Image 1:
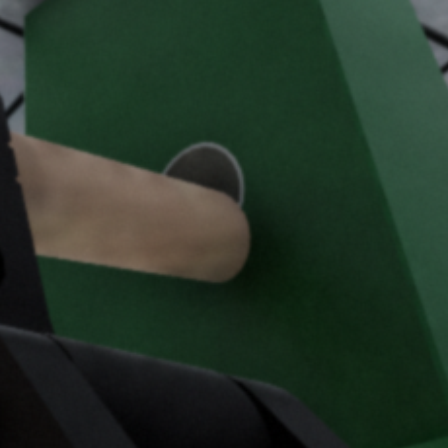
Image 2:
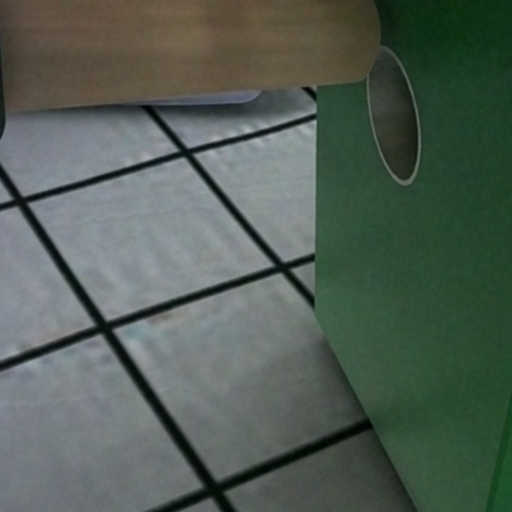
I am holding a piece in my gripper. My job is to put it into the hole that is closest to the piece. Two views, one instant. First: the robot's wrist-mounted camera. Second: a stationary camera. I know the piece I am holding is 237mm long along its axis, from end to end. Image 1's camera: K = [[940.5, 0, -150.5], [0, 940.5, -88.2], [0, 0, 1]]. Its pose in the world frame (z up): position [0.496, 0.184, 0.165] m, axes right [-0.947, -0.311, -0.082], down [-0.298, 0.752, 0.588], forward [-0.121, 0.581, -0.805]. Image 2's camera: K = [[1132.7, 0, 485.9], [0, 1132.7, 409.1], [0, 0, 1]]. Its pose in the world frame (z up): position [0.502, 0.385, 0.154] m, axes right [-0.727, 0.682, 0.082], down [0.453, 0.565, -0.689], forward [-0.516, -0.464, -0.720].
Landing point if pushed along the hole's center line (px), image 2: [380, 28]
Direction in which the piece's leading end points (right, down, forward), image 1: [0.88, 0.30, 0.37]
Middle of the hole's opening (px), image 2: [392, 117]
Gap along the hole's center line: 2.8 mm
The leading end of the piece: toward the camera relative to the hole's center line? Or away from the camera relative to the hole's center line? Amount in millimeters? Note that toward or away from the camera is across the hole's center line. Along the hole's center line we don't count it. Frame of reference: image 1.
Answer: Toward, 10.9 mm
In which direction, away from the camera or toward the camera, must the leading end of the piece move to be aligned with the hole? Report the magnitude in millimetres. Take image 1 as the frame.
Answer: Away, 10.9 mm
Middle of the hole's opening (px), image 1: [195, 198]
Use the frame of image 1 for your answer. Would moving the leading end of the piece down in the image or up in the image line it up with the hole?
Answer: Up
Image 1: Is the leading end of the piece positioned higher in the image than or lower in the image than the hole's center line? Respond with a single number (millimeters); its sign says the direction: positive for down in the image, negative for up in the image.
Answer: 3.1
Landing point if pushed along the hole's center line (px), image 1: [234, 244]
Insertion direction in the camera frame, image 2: [0.89, -0.28, 0.37]
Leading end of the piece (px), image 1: [220, 236]
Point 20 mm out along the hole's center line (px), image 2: [248, 145]
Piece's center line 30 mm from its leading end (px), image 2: [134, 38]
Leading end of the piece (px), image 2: [360, 31]
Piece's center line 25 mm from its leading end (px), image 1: [80, 204]
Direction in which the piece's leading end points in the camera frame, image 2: [0.80, -0.21, 0.56]
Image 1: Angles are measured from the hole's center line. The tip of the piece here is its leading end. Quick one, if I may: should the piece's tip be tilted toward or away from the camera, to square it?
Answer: Toward
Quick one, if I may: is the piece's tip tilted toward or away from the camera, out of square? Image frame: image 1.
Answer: Away
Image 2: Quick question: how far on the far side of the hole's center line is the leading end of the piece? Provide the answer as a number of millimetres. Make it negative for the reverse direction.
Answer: -1.9
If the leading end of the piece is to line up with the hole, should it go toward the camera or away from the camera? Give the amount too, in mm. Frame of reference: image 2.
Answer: Away, 1.9 mm
